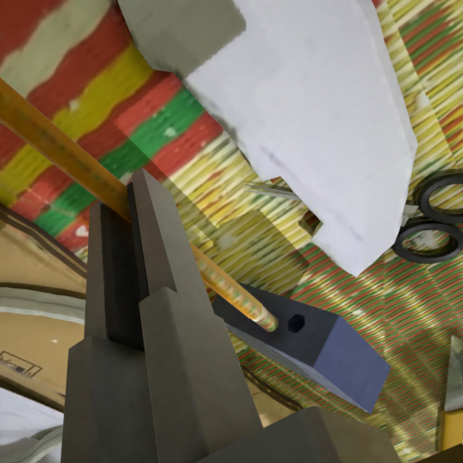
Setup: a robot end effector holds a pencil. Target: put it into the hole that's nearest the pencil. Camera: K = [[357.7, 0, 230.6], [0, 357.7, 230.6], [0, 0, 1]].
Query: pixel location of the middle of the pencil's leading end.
(272, 325)
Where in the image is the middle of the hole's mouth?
(296, 323)
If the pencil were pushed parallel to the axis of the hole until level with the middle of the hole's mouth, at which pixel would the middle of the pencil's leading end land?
(277, 329)
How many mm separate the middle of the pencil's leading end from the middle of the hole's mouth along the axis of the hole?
3.5 mm
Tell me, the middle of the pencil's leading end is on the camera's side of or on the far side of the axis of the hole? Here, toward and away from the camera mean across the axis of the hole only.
far side
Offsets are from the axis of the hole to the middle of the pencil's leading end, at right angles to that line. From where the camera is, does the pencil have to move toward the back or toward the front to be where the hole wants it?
front
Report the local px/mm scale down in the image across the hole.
2.4
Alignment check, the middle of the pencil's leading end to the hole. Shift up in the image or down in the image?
up
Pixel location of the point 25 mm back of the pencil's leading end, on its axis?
(239, 298)
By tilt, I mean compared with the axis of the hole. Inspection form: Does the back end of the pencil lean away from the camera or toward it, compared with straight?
The back end leans 6° toward the camera.
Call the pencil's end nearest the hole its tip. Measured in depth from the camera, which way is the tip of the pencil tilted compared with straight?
Away from the camera
